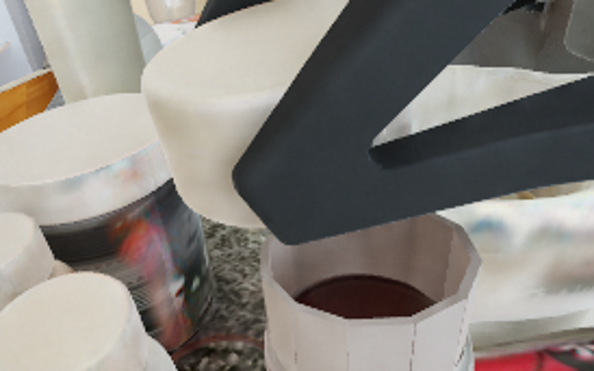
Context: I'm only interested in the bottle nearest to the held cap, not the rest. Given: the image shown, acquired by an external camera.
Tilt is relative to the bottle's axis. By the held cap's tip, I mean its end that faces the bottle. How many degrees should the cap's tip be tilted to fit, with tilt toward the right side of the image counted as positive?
-2°

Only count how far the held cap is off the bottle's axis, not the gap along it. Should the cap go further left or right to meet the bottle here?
right

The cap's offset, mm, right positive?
-11.8 mm

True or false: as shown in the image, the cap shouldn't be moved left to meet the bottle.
True

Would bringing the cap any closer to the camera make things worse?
No

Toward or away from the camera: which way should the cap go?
Toward the camera

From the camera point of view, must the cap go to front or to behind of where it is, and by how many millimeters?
To front, 10.7 mm

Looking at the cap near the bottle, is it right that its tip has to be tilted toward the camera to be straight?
Yes
